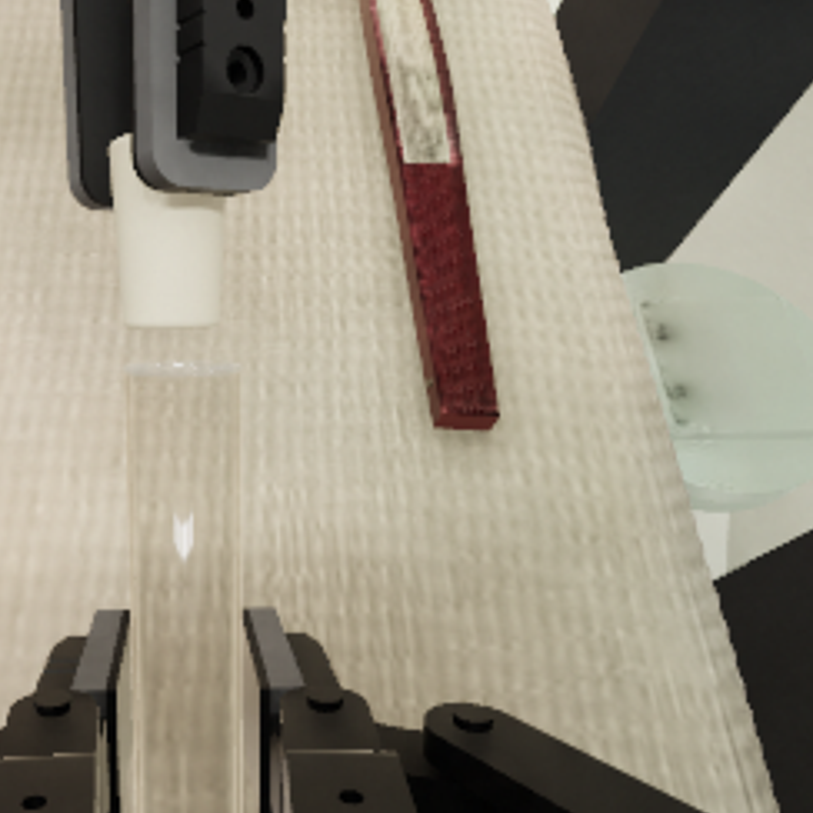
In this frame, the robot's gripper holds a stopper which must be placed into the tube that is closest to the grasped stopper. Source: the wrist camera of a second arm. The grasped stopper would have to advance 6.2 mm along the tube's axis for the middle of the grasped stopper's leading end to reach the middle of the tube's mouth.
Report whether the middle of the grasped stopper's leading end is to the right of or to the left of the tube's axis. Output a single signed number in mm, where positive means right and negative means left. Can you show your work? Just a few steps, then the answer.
Leading end at (171, 328), tube at (182, 365)
Gap along the axis ≈ 6.2 mm
Pushed straight in, it lands at (172, 365)
Its miss has a component of 10.0 px left
Scale that way ≈ 5.89 px/mm
Offset = 10.0 / 5.89 = 1.7 mm
Final answer: -1.7
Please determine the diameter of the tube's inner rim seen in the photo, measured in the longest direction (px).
103 px
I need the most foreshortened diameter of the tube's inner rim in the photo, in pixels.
7 px
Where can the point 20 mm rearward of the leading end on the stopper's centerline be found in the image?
(169, 205)
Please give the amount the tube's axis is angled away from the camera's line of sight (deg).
86 degrees
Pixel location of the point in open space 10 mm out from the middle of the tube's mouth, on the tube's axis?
(181, 305)
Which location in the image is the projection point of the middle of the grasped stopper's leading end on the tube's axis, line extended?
(181, 328)
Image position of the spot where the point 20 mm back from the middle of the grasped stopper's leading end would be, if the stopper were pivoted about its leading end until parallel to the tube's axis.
(169, 205)
